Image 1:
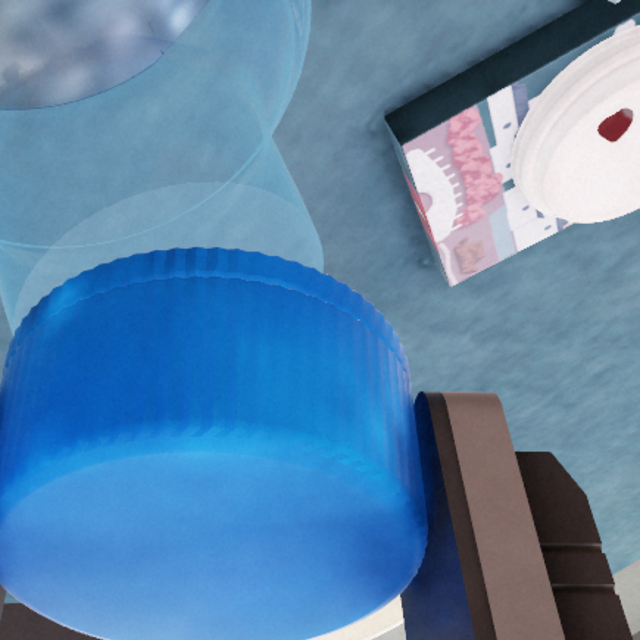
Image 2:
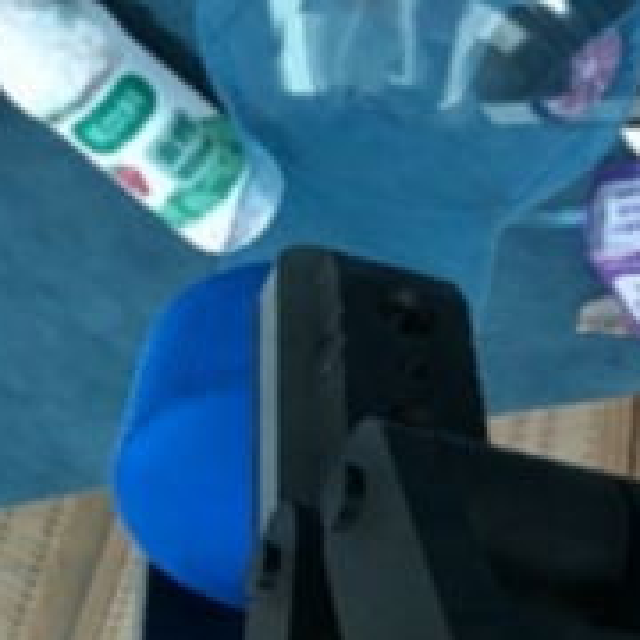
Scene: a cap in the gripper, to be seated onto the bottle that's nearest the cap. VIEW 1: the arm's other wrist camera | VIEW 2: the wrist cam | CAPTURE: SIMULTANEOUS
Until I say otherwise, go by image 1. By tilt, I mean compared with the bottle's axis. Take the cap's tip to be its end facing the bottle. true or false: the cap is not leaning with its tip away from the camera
false
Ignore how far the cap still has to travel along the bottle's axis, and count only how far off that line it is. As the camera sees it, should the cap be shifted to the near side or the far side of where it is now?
the near side
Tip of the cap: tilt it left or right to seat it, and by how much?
Left by 17°
